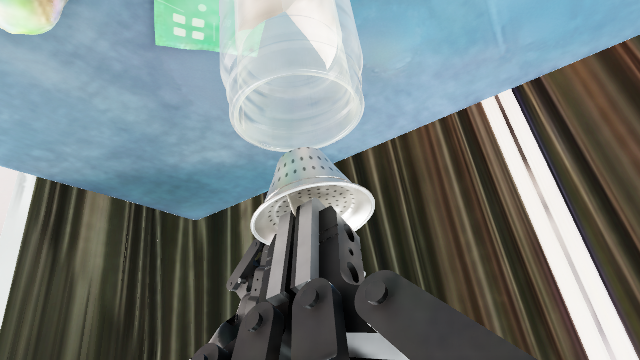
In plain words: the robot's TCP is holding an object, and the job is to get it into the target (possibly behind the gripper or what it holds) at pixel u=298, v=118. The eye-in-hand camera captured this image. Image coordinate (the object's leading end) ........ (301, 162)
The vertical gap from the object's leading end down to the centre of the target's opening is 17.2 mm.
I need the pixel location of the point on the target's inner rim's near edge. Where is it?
(293, 76)
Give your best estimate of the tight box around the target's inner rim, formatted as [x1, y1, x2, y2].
[237, 75, 356, 149]
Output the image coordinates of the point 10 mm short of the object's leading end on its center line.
(306, 182)
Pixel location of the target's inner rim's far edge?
(301, 149)
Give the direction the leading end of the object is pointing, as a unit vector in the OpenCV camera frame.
[-0.20, -0.80, 0.56]
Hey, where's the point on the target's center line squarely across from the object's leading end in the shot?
(302, 153)
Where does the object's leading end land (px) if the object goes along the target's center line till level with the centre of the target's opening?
(297, 128)
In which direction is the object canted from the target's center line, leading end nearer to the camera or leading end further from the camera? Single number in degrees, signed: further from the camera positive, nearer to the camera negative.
+8
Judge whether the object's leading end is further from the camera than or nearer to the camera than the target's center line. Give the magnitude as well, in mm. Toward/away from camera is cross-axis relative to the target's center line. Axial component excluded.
7 mm further
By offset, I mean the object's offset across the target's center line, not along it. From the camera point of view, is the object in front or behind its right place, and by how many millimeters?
Behind, 7 mm
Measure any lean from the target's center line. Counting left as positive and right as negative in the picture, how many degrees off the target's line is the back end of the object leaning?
-5°
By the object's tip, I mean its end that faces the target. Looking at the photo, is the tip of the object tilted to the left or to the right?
To the left.
